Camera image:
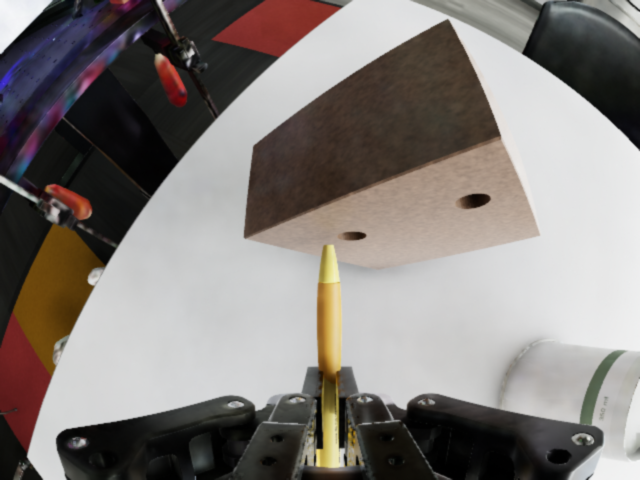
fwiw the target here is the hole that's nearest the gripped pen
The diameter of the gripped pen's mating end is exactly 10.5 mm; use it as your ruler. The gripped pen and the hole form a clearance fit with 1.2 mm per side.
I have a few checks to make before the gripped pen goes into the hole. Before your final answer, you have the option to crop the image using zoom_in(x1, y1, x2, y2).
zoom_in(250, 200, 410, 360)
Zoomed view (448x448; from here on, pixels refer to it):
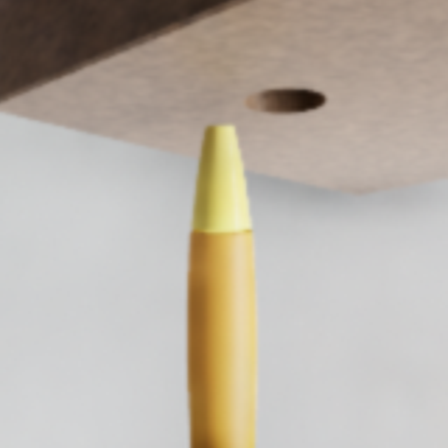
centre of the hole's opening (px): (285, 101)
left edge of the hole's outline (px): (243, 102)
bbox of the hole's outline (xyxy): [243, 88, 326, 113]
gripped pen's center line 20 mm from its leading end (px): (221, 259)
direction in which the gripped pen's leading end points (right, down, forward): [-0.01, -1.00, 0.05]
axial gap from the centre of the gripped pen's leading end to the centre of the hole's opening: 5.0 mm
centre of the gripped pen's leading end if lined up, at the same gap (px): (286, 132)
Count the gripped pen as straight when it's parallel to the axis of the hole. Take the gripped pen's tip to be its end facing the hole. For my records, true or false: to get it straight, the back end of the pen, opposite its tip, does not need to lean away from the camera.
True
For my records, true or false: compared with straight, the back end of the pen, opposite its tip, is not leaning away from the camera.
False
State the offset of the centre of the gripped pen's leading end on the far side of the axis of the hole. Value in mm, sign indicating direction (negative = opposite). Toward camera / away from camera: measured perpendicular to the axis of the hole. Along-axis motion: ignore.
-4.6
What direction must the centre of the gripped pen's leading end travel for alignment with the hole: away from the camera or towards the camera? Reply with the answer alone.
away
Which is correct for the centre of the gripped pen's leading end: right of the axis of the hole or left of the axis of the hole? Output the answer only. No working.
left
